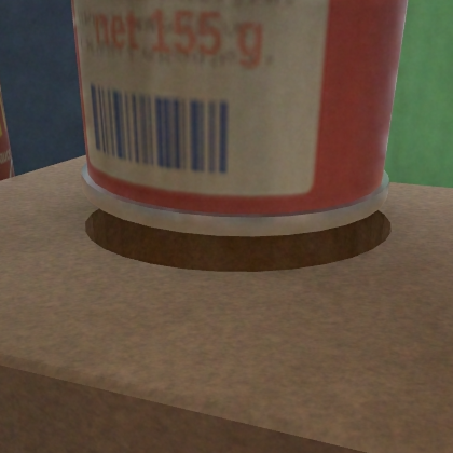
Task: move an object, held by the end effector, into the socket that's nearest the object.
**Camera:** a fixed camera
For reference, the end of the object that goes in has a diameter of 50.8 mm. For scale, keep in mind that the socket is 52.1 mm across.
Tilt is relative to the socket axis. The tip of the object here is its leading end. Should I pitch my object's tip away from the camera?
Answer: No.

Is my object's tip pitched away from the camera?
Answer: Yes.

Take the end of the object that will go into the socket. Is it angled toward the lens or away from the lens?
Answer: Away from the lens
